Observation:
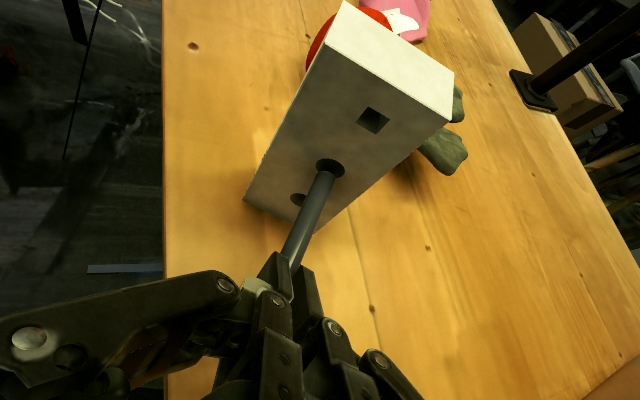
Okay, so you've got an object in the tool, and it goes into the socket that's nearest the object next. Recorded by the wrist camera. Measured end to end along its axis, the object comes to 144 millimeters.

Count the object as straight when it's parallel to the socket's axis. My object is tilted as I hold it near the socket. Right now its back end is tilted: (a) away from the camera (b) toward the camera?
a
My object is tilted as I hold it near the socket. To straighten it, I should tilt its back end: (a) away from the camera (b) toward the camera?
b
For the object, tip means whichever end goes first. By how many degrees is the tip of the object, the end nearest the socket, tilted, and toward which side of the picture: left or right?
4.6° to the right
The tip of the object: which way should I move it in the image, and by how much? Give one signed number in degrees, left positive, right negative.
4.6°
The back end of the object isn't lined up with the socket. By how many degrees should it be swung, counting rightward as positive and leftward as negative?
+4.6°
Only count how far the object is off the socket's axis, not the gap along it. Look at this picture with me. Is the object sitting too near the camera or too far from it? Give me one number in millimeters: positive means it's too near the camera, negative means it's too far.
-3.3 mm
